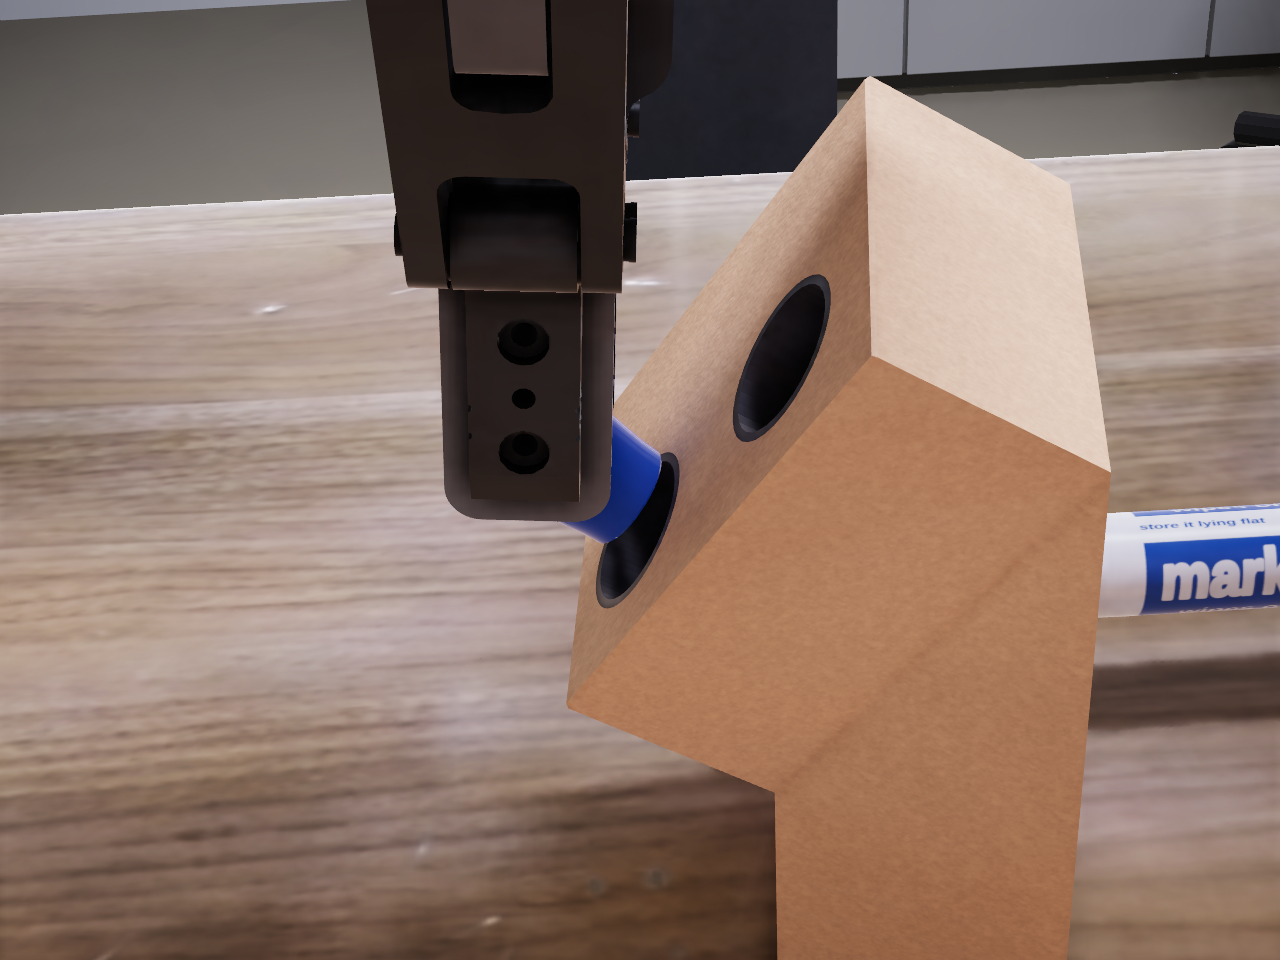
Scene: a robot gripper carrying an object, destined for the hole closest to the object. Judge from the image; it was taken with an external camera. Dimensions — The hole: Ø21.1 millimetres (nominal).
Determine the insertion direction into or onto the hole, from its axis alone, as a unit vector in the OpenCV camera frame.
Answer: [0.87, 0.39, 0.30]

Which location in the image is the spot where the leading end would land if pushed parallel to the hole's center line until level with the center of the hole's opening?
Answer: (646, 505)

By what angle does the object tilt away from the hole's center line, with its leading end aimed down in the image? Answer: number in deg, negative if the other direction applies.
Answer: +8

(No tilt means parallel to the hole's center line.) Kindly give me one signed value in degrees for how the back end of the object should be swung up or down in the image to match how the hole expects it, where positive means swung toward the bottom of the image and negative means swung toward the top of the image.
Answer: +8°

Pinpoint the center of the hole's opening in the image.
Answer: (636, 529)

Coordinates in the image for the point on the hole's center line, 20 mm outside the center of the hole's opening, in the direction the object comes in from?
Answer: (511, 474)

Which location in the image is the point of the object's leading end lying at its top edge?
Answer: (658, 451)

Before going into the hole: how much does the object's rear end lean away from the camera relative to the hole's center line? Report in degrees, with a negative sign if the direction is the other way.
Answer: -1

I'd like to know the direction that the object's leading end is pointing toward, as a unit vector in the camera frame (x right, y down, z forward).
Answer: [0.80, 0.51, 0.31]

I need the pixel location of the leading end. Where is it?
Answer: (630, 497)
